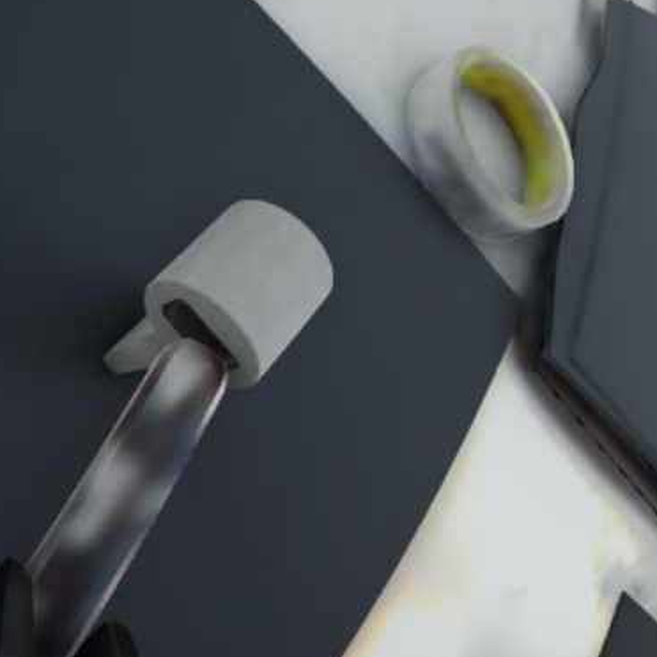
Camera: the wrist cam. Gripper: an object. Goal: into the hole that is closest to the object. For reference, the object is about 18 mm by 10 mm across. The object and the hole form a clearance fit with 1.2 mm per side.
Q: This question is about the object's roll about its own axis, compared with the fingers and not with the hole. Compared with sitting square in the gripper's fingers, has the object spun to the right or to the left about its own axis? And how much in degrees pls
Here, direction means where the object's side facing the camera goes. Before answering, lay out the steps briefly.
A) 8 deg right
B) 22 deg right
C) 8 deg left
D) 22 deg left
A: Across its leading end, its midline runs from (184, 337) to (223, 363)
Square in the fingers, that would run from (185, 336) to (221, 363)
So it's rolled about 8° to the left
Answer: C

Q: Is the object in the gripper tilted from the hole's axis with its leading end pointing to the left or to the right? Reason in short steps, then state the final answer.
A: Leading end at (203, 350)
50 mm back along its center line: (106, 518)
If it were straight, that would be at (66, 489)
The difference has a component of 47.9 px to the right
At about 4.42 px/mm, that's 47.9 / 4.42 = 10.8 mm
Its rear end leans asin(10.8 / 50) = 12° that way, so its leading end points to the left
Answer: left

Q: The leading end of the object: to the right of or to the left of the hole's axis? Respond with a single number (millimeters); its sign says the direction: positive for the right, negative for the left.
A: 3.2

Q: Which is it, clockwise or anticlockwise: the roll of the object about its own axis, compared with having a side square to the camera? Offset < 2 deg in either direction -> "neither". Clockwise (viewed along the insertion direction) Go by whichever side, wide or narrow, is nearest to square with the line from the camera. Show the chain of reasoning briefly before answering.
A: Across its leading end, its midline runs from (184, 337) to (223, 363)
Square to the camera, that would run from (182, 339) to (224, 361)
So it's rolled about 12° clockwise
Answer: clockwise

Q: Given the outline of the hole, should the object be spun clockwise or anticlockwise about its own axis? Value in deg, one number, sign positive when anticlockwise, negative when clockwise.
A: -9
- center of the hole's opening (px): (199, 336)
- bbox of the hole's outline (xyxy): [167, 304, 233, 367]
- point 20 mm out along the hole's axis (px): (147, 390)
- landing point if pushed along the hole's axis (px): (206, 347)
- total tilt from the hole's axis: 13 deg
